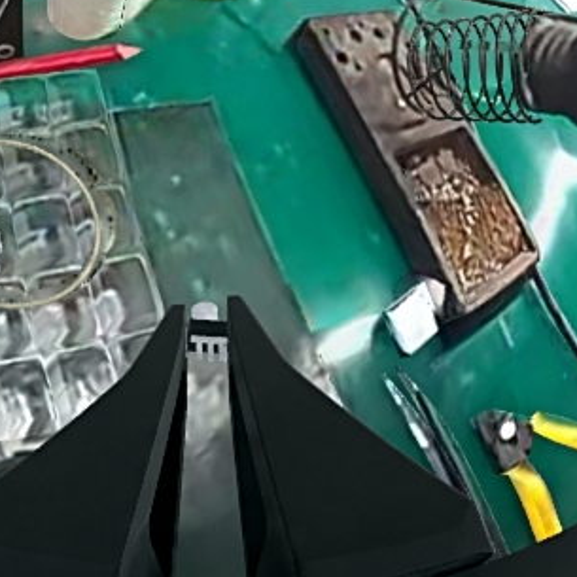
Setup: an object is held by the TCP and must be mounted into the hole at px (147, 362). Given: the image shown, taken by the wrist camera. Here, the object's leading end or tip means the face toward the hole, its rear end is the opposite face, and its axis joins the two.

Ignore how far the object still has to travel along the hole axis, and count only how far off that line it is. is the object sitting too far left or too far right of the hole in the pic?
too far right
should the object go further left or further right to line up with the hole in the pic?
further left
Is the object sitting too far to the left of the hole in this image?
No
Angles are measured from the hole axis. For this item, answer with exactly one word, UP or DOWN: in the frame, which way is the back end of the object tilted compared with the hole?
UP
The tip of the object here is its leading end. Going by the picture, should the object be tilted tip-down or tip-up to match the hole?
tip-up
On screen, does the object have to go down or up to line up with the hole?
Down
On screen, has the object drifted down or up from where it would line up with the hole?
Up
